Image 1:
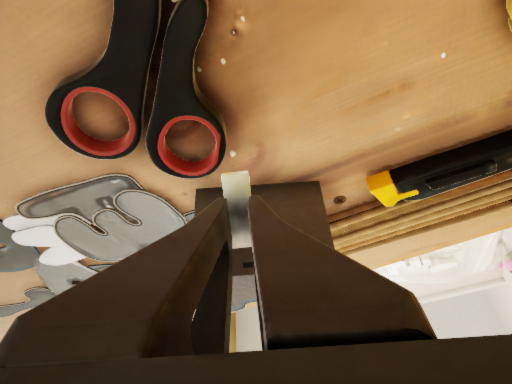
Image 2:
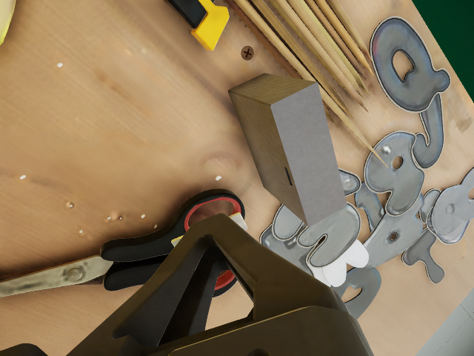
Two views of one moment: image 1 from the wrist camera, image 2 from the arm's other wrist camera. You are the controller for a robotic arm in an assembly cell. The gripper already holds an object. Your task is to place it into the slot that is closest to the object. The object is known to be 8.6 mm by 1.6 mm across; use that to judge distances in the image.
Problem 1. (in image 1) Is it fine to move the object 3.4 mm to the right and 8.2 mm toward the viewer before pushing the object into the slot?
No. That move goes the wrong way. Swing the object's rear end 13.5 deg toward the viewer, pivoting on its leading end. Shift the object 3.4 mm to the right and 8.2 mm away from the viewer. Then guide it straight in.
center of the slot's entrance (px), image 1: [254, 264]
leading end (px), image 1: [243, 246]
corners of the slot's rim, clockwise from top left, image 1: [242, 262], [265, 261], [266, 266], [243, 267]
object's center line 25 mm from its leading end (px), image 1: [235, 186]
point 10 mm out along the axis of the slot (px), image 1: [253, 251]
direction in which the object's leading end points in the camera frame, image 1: [0.08, 0.81, 0.58]
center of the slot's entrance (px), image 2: [288, 176]
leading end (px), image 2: [244, 220]
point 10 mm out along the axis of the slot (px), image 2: [268, 187]
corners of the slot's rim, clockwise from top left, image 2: [284, 166], [286, 168], [292, 186], [290, 184]
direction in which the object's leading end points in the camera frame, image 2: [0.92, -0.39, -0.05]
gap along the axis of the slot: 26.7 mm
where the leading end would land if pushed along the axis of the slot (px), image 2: [300, 189]
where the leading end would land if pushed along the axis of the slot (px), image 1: [247, 283]
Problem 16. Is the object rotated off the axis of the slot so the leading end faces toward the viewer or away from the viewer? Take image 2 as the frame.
toward
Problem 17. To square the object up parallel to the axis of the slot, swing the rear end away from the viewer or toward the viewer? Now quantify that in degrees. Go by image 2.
toward, 12.2 deg
